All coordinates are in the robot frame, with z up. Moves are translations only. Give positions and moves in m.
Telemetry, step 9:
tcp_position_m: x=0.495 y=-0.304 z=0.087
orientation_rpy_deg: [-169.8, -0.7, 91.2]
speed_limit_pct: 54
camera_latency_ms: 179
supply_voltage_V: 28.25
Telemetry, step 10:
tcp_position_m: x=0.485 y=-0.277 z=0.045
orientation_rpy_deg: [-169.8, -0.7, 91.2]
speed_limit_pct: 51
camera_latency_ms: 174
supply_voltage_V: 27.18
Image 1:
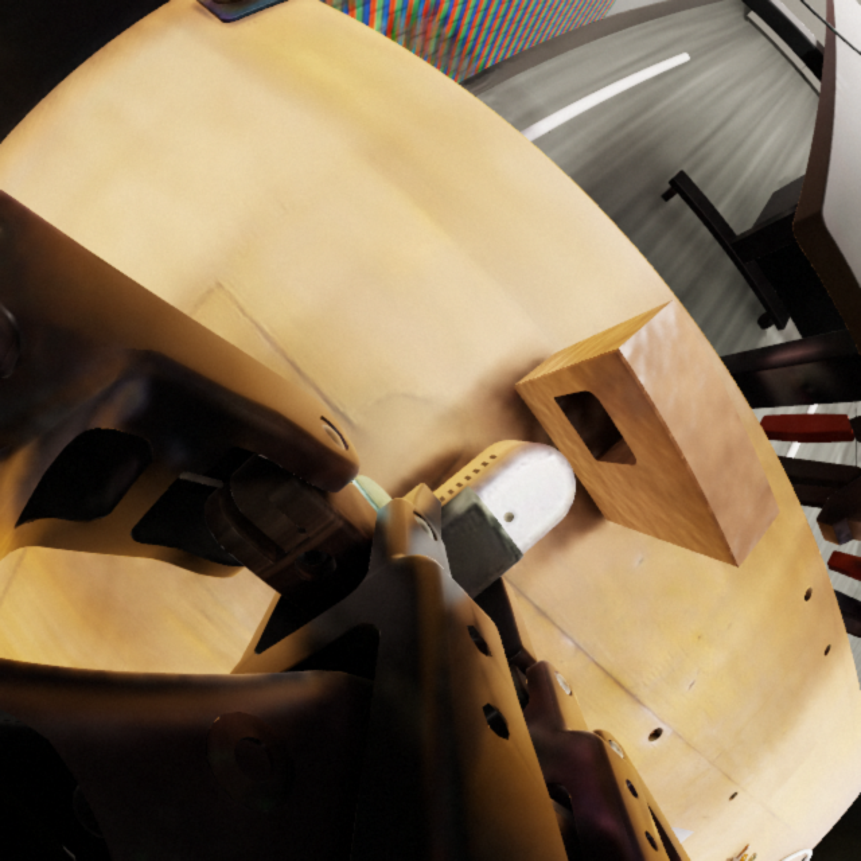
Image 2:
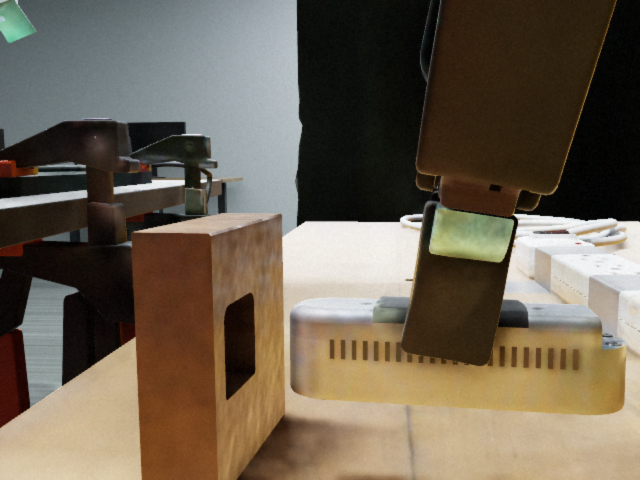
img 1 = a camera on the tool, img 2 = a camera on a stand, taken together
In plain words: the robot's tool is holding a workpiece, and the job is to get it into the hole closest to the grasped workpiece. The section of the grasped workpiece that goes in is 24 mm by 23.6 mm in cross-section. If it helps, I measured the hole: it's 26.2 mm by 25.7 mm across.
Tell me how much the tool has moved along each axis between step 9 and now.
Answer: x=-0.010 y=0.027 z=-0.042

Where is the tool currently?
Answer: x=0.485 y=-0.277 z=0.045
